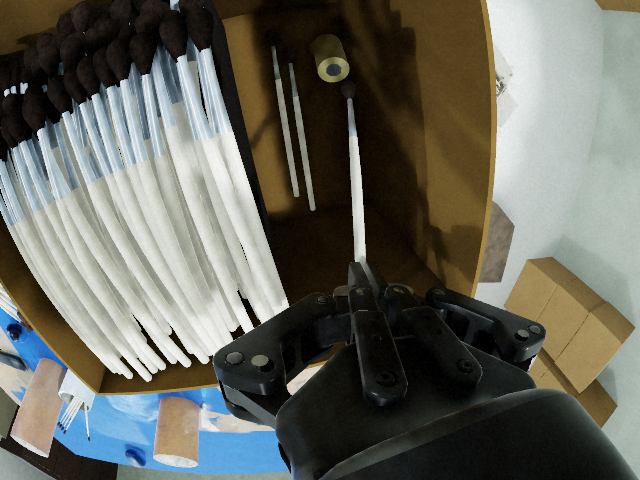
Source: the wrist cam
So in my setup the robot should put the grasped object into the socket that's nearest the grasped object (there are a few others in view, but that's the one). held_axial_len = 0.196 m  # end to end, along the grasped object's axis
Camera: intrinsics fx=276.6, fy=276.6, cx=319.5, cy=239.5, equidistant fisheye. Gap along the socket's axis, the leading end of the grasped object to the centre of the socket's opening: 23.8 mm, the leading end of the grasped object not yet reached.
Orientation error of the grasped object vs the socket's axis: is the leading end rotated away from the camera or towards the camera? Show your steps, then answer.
Leading end at [348, 82]
50 mm back along its center line: [352, 129]
If it were straight, that would be at [359, 122]
The difference has a component of 6.1 px away from the camera
At about 0.94 px/mm, that's 6.1 / 0.94 = 6.5 mm
Its rear end leans asin(6.5 / 50) = 7° that way, so its leading end points towards the camera
So: Towards

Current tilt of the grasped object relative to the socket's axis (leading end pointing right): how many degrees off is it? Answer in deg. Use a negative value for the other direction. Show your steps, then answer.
Leading end at [348, 82]
50 mm back along its center line: [352, 129]
If it were straight, that would be at [359, 122]
The difference has a component of 8.7 px left
At about 1.36 px/mm, that's 8.7 / 1.36 = 6.4 mm
Its rear end leans asin(6.4 / 50) = 7° that way, so its leading end points right
So: 7

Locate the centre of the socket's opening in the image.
[333, 70]

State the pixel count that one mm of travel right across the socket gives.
1.1

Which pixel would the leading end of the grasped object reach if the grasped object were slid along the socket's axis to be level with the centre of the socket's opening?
[343, 68]
